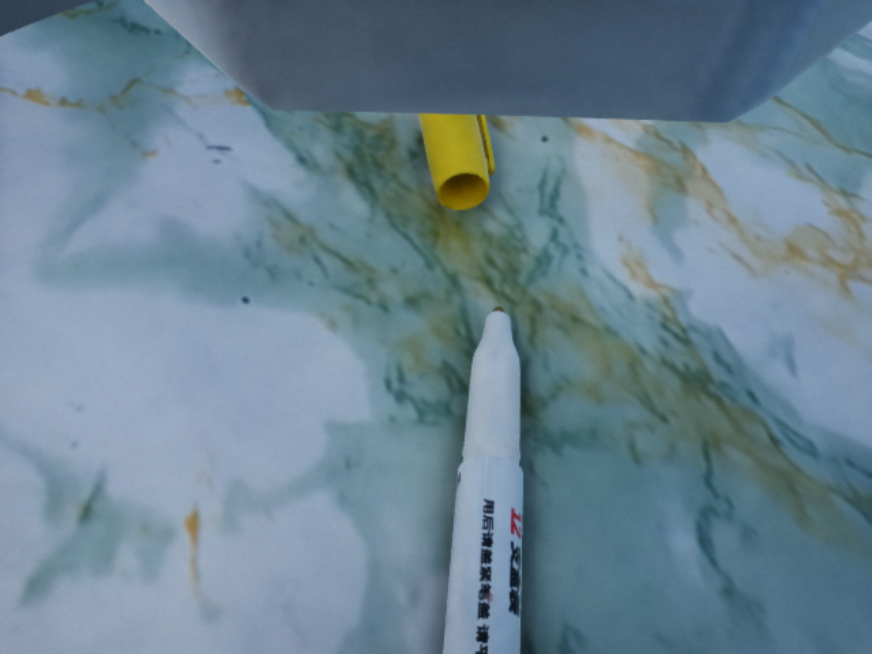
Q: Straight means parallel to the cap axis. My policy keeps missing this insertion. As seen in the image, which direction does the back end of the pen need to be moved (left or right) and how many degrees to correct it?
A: Right, 12 degrees
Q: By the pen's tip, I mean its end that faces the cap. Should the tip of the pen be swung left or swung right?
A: It should be swung left.
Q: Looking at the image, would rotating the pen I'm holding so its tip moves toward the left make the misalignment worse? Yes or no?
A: No
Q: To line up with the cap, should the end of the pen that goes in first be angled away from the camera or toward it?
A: toward
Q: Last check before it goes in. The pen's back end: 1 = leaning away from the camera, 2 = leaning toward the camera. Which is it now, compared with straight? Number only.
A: 2
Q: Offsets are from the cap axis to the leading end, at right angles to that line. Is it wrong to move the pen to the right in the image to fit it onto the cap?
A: Yes
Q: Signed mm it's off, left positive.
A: -1.8 mm
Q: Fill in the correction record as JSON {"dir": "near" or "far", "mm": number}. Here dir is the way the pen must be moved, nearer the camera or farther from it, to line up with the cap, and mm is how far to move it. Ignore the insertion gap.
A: {"dir": "near", "mm": 2.6}
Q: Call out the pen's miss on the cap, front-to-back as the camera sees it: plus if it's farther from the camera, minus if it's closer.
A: +2.6 mm
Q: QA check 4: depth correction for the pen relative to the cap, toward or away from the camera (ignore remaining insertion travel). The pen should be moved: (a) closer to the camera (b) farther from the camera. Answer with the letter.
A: a
